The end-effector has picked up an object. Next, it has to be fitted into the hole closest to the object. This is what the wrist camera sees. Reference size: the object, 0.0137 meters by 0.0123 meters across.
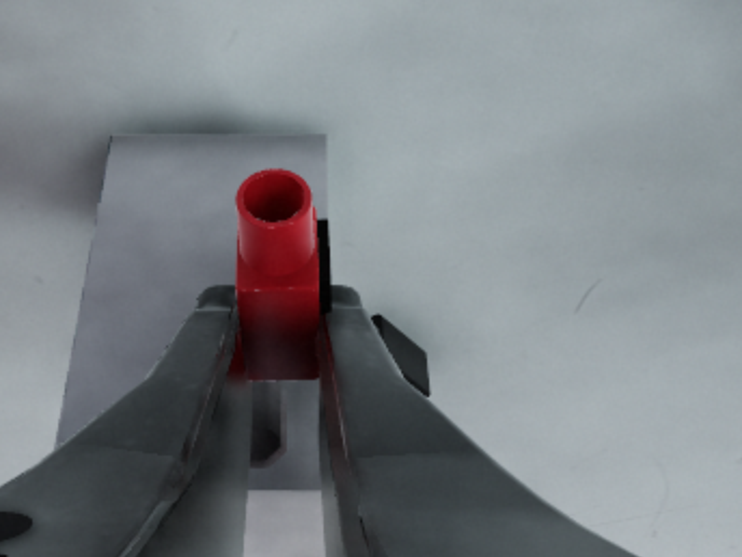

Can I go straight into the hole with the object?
No. Shift the object 8.4 mm left and 1.5 mm towards the camera. Then slide it straight in.
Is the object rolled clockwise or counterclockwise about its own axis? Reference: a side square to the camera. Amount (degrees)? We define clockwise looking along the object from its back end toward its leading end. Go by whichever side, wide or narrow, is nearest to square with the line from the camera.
clockwise, 2.4°
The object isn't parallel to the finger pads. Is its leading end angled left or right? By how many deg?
left, 0.2°
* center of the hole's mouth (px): x=238, y=416
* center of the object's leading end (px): x=288, y=338
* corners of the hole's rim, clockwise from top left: x=198, y=373, x=281, y=373, x=280, y=461, x=191, y=461
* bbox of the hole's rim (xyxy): [191, 373, 281, 461]
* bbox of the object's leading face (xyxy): [245, 298, 332, 382]
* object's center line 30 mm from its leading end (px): x=281, y=212
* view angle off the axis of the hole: 26.8°
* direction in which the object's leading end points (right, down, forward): [0.03, 0.66, 0.75]
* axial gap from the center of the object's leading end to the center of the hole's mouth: 19.9 mm
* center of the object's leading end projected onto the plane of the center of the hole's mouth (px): x=290, y=403
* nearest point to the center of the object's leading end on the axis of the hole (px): x=231, y=352
